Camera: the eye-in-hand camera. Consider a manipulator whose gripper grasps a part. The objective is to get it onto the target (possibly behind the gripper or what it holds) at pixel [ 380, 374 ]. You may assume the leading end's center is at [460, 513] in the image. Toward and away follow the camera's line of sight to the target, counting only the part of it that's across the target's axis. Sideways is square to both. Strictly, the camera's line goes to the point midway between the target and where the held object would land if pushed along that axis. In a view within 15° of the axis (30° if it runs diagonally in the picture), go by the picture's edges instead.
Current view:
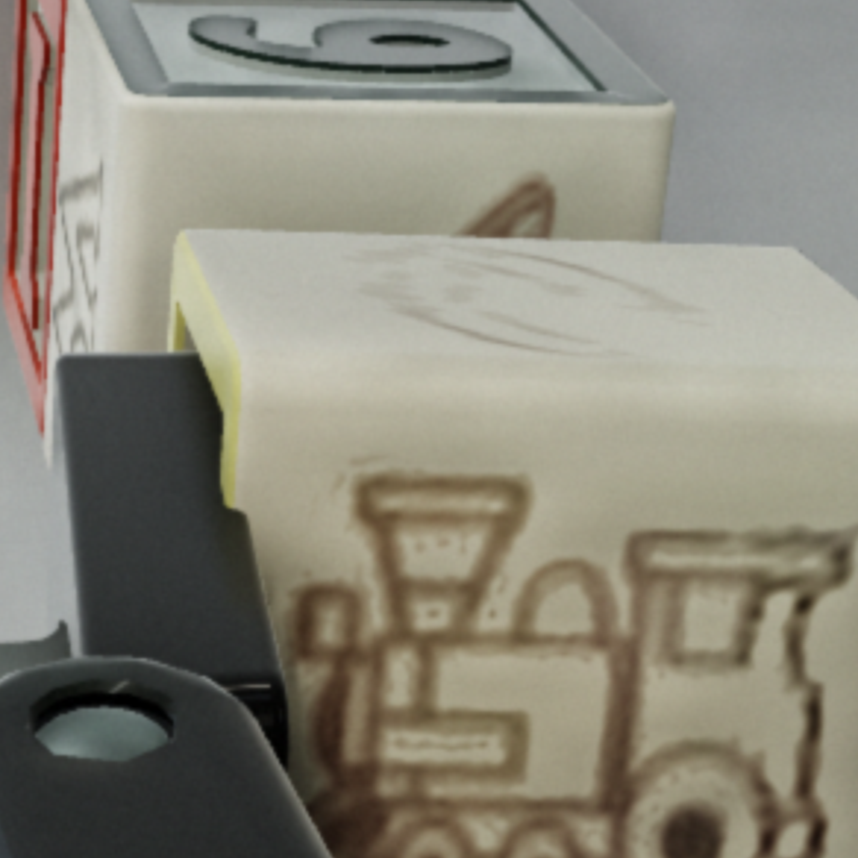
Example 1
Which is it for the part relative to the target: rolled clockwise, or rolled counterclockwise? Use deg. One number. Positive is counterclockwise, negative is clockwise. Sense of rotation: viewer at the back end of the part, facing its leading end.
0
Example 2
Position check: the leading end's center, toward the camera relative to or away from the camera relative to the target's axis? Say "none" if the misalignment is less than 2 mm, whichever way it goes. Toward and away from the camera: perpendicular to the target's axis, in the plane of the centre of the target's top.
none
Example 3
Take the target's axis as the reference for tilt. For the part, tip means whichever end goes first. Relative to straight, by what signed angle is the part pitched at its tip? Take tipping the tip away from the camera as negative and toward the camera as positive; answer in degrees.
-6°
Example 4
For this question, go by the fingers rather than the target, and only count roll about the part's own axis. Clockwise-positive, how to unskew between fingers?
-2°
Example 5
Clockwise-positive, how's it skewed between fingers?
+2°
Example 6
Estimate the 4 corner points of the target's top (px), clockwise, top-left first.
[124, 93], [685, 104], [620, 637], [90, 631]
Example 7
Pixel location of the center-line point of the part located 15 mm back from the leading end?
[514, 602]
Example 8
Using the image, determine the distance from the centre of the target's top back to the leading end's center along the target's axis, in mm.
20.2
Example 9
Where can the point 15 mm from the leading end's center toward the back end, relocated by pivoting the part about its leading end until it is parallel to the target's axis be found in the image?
[528, 632]
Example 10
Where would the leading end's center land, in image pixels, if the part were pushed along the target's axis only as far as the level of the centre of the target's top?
[385, 378]
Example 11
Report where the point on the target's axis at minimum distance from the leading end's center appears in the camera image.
[456, 508]
